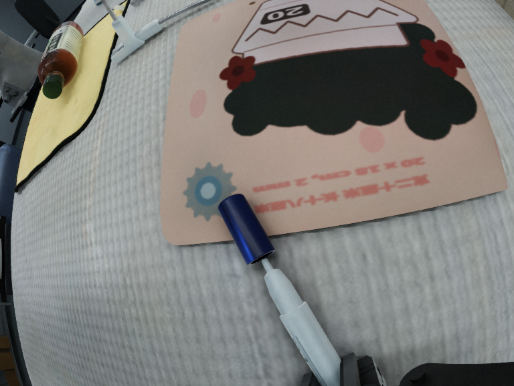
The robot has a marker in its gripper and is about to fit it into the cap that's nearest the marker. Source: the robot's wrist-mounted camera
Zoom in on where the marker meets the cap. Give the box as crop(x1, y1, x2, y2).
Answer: crop(220, 230, 320, 330)
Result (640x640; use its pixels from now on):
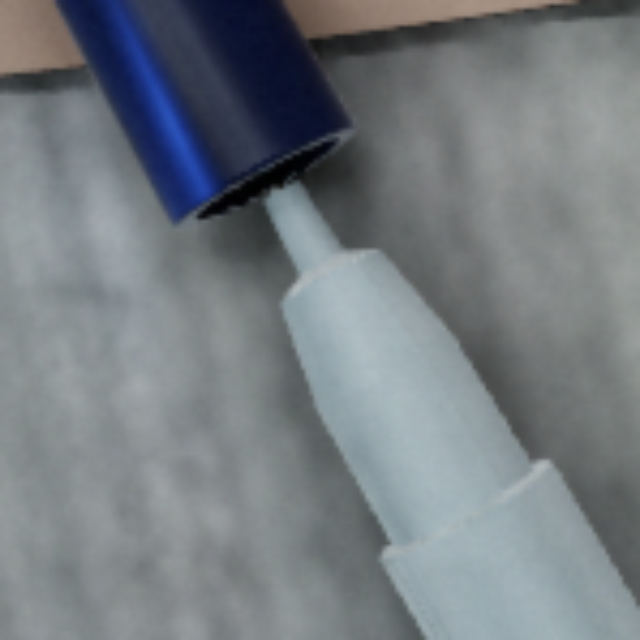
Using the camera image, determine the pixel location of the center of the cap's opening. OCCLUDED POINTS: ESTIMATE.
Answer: [267, 180]
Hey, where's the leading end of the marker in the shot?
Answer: [281, 191]
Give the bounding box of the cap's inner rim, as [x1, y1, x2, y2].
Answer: [194, 139, 339, 220]
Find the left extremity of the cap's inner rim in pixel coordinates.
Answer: [194, 220]
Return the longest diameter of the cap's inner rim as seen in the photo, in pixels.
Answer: 165 px
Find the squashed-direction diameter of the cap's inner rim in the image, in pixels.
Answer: 19 px
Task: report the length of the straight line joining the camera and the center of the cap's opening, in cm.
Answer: 11.1 cm
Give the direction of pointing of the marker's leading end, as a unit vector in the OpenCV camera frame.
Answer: [-0.48, -0.80, 0.36]
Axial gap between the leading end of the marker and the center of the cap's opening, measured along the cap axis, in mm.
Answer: 0.9 mm
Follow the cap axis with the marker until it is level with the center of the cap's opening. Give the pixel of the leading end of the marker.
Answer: [274, 180]
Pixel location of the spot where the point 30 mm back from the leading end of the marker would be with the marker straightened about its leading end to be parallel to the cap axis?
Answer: [490, 550]
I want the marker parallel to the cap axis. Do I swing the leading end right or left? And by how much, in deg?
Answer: 0°
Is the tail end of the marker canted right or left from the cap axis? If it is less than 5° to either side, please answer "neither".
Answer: neither
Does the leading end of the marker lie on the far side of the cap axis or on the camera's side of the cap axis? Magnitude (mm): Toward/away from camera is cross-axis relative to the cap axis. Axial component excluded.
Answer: Hard to tell from this view: probably between 4.0 mm to the camera's side and 7.0 mm to the far side. A closer look or another angle would help.
